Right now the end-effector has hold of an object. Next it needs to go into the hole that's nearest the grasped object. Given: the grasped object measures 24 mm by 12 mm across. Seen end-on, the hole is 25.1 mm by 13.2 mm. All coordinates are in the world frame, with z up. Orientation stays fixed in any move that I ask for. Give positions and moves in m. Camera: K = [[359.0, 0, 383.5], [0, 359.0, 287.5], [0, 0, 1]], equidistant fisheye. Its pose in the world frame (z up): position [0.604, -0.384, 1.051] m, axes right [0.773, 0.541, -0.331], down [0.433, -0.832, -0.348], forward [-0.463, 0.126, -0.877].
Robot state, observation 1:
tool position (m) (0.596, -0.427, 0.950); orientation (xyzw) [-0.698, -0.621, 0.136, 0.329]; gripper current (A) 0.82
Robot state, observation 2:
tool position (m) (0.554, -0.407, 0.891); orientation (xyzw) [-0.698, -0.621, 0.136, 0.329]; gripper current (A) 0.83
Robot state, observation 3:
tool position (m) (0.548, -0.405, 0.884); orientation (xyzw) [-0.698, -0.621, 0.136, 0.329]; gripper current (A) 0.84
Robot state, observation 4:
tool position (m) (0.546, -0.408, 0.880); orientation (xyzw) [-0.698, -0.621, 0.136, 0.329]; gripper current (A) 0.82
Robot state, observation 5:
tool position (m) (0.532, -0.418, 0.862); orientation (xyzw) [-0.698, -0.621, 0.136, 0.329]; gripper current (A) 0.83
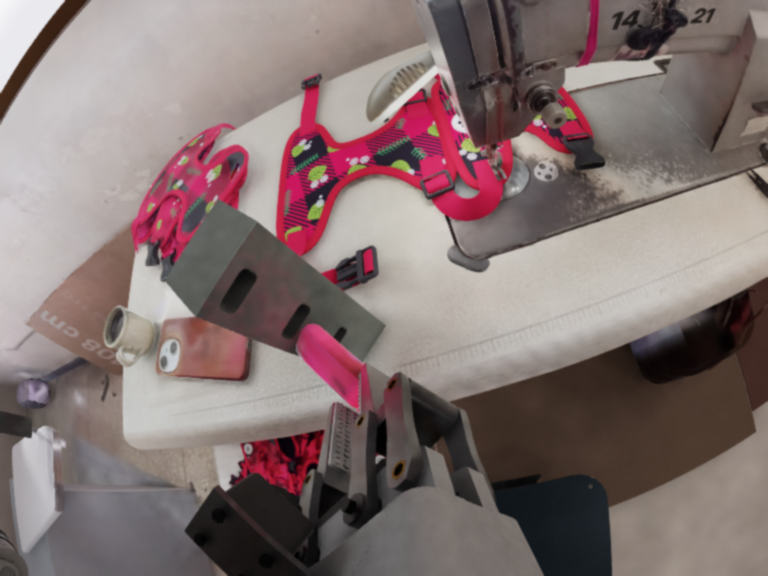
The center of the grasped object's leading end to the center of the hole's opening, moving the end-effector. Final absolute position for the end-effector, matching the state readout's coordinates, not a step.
(0.527, -0.413, 0.870)
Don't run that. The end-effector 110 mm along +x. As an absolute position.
(0.642, -0.418, 0.862)
